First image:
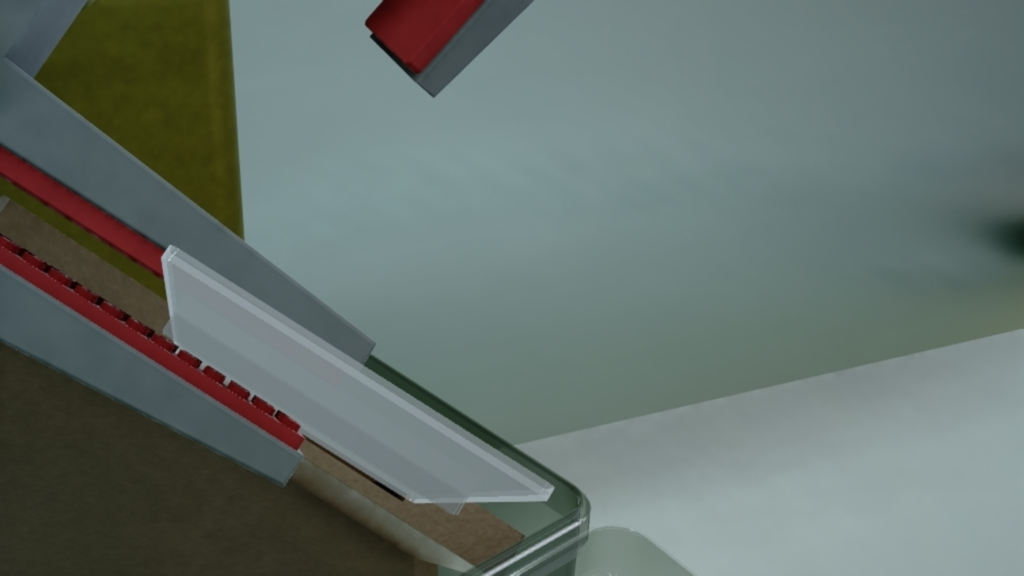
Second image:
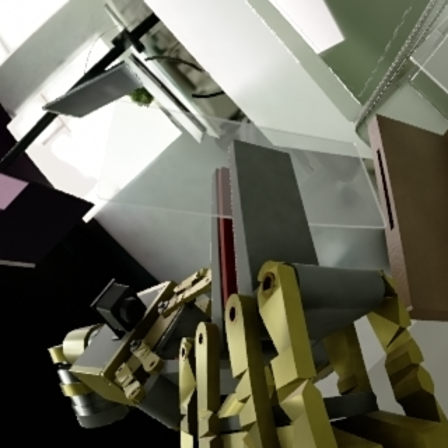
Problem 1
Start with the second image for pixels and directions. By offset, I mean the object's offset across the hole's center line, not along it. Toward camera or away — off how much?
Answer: 2.2 mm toward the camera.

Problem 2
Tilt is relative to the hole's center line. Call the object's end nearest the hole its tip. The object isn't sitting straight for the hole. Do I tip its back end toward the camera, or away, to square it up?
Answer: Away

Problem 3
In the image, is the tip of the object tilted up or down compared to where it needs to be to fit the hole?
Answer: up
